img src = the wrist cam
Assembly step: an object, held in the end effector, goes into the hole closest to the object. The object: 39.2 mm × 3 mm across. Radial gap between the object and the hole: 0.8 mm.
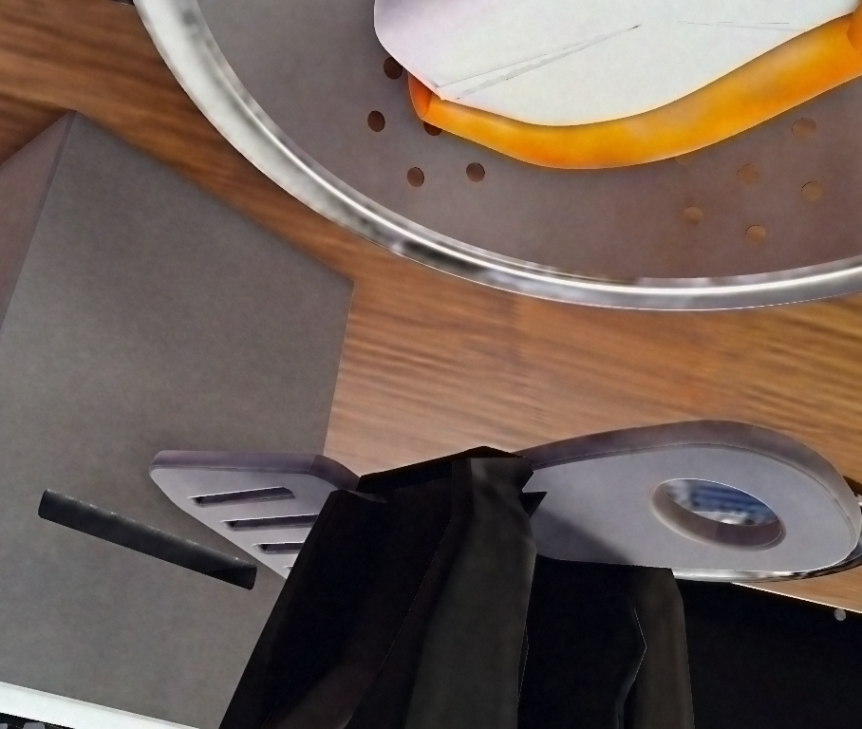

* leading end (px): [226, 530]
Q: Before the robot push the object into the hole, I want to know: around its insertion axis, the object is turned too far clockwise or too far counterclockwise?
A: Too far clockwise
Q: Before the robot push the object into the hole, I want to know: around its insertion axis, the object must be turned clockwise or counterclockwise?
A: Counterclockwise
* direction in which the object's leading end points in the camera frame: [-0.69, 0.15, 0.71]
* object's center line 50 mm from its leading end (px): [451, 517]
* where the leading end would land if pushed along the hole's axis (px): [187, 538]
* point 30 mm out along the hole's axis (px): [272, 518]
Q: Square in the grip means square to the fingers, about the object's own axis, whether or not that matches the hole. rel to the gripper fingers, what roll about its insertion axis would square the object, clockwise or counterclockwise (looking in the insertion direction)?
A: counterclockwise
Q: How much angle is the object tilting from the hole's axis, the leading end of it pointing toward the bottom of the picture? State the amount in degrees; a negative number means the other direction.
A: -5
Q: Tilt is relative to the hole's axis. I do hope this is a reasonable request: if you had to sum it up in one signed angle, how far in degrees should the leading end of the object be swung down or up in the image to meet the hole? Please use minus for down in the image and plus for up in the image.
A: -5°
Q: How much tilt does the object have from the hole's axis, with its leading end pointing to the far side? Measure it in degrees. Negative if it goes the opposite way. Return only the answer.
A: +3
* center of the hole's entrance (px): [155, 542]
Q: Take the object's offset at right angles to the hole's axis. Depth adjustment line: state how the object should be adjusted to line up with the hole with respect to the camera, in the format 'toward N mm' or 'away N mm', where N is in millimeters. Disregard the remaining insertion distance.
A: toward 6.0 mm
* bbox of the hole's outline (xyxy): [36, 487, 258, 591]
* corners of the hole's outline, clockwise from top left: [44, 487], [258, 565], [253, 591], [36, 516]
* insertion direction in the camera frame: [-0.71, 0.23, 0.66]
